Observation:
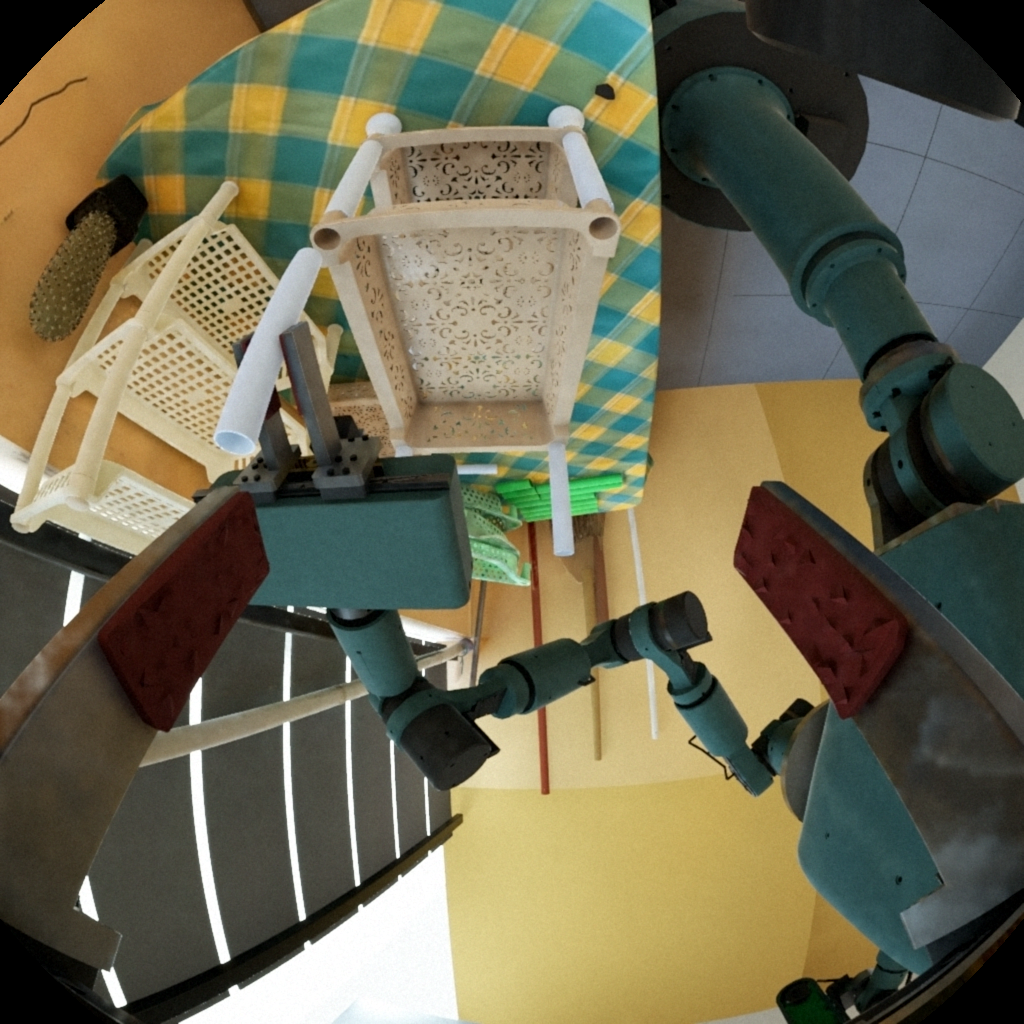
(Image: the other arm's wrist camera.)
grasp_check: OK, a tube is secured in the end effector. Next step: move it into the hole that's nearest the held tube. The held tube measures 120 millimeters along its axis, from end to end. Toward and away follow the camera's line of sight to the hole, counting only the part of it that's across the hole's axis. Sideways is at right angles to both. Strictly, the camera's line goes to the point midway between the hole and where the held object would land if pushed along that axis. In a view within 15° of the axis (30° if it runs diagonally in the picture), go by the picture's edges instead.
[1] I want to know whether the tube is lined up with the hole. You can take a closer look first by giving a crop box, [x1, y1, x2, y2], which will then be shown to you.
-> [230, 210, 380, 360]
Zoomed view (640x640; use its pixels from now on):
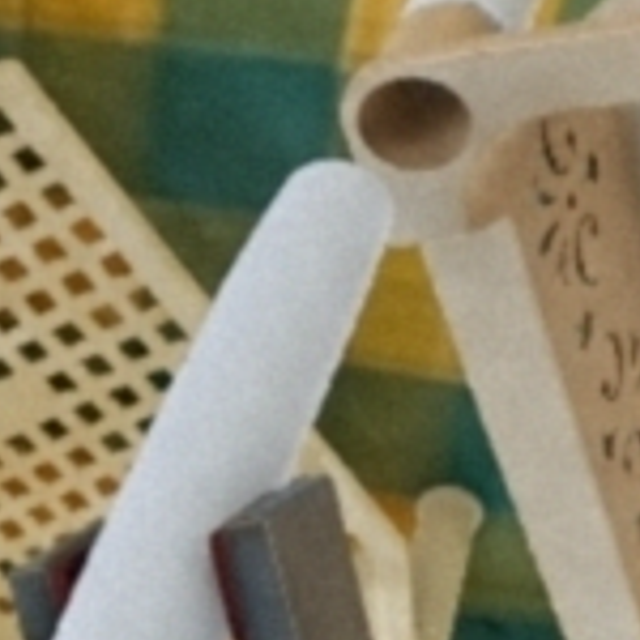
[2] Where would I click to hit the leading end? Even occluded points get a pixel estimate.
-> (338,206)
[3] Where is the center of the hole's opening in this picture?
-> (414,124)
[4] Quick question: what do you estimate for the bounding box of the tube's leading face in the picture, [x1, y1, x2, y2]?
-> [282, 159, 394, 252]
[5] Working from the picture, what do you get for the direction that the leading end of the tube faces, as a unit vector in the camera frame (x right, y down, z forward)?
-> [-0.01, -0.92, 0.40]
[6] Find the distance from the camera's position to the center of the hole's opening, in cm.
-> 27.5 cm
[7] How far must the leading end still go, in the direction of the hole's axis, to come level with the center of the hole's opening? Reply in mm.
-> 16.2 mm
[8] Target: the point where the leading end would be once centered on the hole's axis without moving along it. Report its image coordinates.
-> (384,195)
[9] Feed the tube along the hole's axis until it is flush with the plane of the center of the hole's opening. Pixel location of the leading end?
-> (369,135)
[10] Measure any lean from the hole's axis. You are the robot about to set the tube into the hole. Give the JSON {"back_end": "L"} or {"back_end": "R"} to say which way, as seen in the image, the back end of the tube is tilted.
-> {"back_end": "L"}
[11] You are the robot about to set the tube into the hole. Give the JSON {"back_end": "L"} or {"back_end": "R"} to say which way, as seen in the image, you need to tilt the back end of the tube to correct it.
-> {"back_end": "R"}
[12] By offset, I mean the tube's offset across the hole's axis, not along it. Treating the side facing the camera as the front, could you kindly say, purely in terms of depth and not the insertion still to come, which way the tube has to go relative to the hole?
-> Toward the front
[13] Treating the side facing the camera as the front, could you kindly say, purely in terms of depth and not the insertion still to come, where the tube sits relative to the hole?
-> Behind it
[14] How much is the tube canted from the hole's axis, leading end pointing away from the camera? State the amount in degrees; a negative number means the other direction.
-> 2
